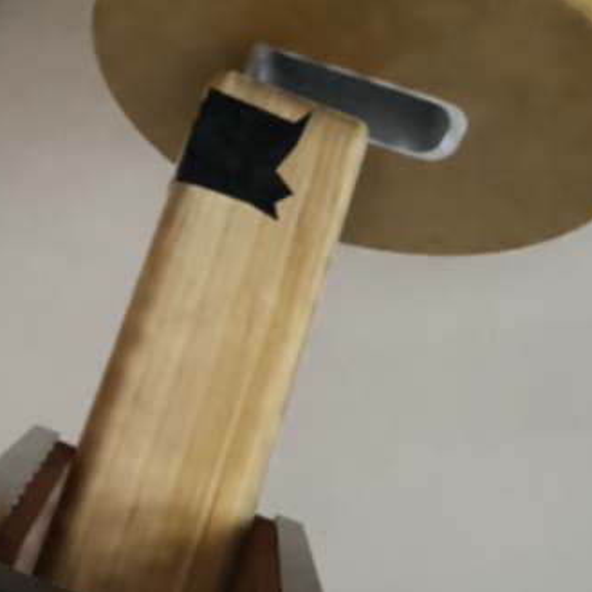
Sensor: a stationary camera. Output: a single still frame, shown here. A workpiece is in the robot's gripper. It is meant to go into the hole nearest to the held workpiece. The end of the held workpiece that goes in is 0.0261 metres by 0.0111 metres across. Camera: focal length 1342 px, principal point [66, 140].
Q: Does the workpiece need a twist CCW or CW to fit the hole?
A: It needs a 7° twist CCW.

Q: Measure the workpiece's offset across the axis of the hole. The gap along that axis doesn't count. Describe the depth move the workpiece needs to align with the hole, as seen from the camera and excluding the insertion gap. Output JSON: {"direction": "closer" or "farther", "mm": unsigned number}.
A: {"direction": "closer", "mm": 1.2}

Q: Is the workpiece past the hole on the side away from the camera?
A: Yes

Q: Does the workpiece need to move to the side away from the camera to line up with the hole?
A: No

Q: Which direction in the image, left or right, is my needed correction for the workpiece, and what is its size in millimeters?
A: Right, 9.1 mm

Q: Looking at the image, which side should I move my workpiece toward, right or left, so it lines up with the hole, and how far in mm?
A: Right, 9.1 mm

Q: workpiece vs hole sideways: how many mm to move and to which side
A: 9.1 mm, right

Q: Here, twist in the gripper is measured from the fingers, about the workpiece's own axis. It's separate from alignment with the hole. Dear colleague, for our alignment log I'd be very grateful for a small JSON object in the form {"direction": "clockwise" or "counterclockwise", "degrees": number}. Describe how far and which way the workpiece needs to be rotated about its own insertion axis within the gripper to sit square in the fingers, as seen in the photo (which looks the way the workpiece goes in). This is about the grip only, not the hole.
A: {"direction": "counterclockwise", "degrees": 6}

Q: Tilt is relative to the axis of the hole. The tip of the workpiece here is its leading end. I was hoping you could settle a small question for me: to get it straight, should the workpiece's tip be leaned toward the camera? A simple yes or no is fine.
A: No

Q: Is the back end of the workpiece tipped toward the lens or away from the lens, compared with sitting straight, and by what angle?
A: Away from the lens, 6°
